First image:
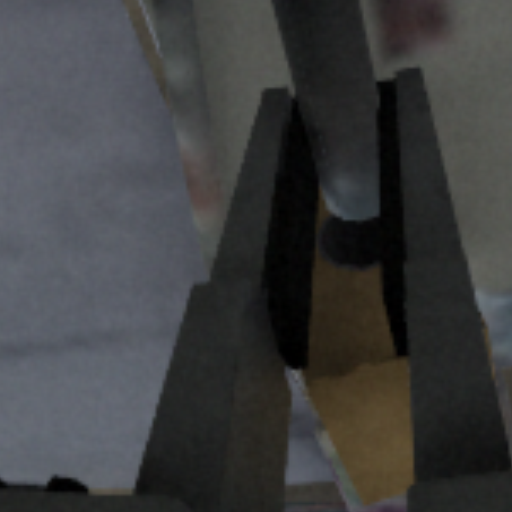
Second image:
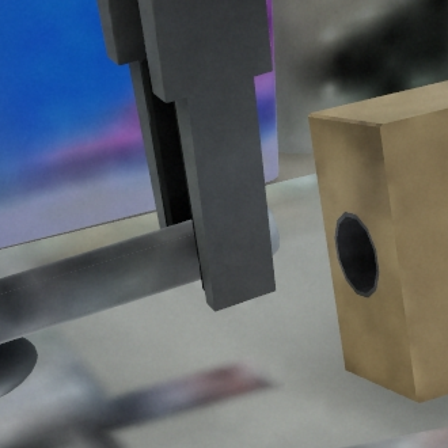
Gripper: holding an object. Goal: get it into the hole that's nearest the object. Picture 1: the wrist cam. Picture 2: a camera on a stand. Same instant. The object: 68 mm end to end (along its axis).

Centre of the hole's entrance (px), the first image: [364, 233]
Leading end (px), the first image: [362, 199]
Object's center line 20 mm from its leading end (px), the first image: [338, 98]
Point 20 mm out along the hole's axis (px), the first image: [341, 154]
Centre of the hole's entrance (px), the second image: [356, 254]
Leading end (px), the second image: [269, 226]
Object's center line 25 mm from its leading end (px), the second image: [155, 262]
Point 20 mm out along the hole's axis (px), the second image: [270, 278]
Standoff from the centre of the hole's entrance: 0.0182 m
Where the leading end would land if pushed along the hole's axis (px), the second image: [348, 206]
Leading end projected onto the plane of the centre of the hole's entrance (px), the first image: [382, 271]
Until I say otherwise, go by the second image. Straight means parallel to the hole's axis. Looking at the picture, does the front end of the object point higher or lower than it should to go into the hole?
higher
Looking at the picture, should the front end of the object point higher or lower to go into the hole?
lower
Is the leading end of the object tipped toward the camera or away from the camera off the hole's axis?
Toward
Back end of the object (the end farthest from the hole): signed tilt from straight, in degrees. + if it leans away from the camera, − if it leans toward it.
3°
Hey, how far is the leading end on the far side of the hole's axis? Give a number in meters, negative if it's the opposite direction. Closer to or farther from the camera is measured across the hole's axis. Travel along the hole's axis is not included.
-0.0020
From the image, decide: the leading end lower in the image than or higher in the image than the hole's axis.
Higher
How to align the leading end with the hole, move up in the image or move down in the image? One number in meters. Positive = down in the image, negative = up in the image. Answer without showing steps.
0.0102
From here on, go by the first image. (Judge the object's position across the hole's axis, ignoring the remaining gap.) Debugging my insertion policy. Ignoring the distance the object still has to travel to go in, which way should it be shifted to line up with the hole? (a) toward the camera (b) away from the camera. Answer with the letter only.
b
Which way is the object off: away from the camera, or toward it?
toward
